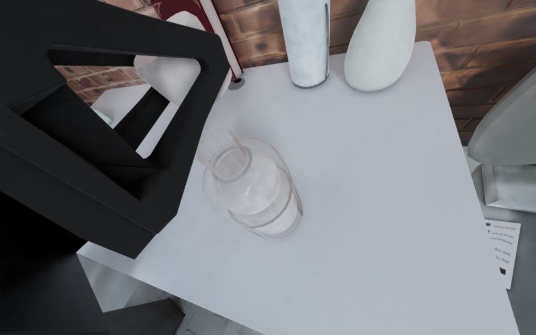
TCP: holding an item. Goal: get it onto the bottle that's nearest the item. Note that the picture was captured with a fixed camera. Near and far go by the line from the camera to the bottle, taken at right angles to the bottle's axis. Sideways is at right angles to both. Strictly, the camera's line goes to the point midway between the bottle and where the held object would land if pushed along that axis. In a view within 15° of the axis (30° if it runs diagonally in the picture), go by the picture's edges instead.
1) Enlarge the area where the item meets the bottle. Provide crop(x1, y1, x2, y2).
crop(160, 40, 360, 240)
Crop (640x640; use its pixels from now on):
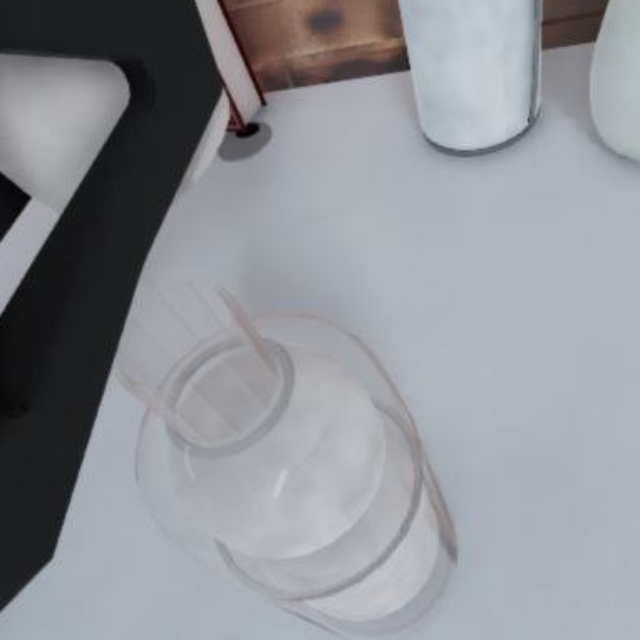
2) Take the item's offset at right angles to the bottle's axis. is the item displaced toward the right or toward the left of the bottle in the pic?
toward the right
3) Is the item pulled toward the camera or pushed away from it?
pushed
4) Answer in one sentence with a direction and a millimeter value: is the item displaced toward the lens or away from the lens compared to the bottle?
It is displaced 5 mm away from the lens.
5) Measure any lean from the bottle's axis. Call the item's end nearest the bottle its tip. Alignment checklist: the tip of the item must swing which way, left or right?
left
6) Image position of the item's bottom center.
(144, 156)
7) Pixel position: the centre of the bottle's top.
(172, 333)
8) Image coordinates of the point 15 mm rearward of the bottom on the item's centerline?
(78, 85)
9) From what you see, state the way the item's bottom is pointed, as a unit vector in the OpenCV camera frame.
[0.40, 0.37, 0.84]
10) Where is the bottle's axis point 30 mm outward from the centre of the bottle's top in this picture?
(82, 236)
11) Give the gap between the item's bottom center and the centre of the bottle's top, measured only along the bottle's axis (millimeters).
33 mm
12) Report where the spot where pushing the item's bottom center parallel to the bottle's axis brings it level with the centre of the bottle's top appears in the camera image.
(226, 275)
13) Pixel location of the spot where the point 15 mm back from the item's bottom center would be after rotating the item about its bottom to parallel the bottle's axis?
(90, 76)
